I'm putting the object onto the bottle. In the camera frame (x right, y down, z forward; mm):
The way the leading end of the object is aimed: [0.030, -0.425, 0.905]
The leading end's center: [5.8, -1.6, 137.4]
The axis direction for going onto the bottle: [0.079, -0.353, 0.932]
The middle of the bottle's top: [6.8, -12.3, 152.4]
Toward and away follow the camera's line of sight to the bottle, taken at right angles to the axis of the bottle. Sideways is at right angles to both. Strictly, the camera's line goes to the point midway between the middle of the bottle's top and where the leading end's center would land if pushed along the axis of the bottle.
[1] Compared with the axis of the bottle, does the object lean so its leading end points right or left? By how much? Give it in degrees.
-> left, 3.3 degrees
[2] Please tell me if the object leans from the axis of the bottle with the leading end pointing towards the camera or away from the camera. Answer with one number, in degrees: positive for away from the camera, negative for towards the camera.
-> -4.1
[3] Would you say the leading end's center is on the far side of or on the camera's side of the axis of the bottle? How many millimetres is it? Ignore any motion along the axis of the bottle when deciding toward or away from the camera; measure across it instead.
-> far side, 4.6 mm
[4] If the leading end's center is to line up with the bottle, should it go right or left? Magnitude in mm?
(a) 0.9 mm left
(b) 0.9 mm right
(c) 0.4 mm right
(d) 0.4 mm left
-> a
